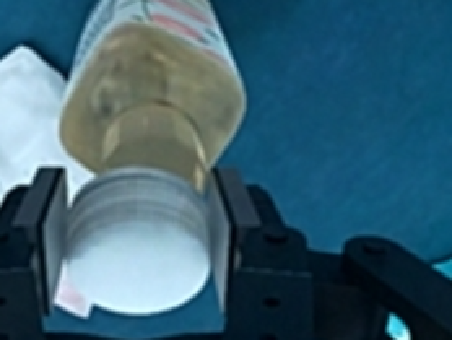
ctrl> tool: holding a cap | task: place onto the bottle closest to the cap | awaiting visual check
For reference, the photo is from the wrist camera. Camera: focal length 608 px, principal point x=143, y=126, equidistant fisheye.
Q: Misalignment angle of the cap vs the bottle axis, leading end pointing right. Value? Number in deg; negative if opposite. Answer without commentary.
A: 0

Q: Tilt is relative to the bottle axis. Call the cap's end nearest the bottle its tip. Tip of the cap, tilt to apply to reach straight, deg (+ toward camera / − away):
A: -10°

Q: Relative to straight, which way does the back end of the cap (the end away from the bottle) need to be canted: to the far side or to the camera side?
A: Camera side

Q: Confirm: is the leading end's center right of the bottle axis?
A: no

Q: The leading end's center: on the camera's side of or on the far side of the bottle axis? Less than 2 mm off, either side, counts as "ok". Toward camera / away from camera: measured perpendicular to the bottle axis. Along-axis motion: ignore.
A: ok

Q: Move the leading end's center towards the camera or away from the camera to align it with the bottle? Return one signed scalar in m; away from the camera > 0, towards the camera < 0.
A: 0.000
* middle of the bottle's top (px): x=153, y=181
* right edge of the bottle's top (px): x=207, y=180
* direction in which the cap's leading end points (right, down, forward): [0.00, -0.58, 0.82]
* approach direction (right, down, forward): [-0.01, -0.43, 0.90]
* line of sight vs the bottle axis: 31 degrees
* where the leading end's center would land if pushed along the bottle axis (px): x=137, y=183
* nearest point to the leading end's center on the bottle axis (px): x=154, y=218
